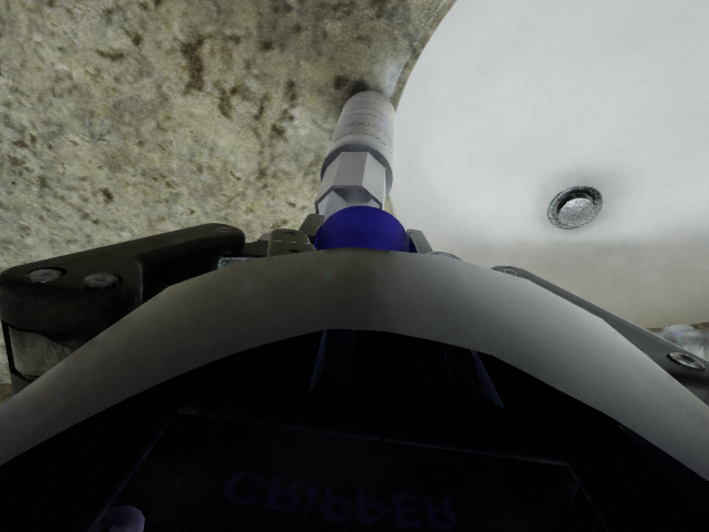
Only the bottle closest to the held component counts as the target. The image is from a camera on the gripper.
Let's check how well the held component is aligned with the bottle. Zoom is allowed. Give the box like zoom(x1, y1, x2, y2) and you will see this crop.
zoom(270, 130, 440, 300)
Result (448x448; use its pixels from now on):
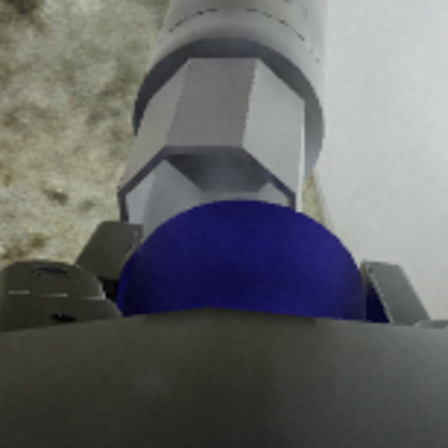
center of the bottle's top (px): [208, 226]
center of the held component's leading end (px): [244, 303]
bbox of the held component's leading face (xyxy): [126, 199, 365, 393]
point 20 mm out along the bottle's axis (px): [194, 300]
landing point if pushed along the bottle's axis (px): [251, 249]
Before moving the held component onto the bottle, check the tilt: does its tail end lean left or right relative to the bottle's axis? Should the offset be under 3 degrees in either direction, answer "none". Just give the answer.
none
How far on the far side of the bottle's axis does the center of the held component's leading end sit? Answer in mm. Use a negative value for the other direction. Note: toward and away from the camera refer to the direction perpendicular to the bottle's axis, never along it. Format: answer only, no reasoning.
+3.0
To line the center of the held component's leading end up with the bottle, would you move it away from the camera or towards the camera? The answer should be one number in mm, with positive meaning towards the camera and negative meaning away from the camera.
+3.0
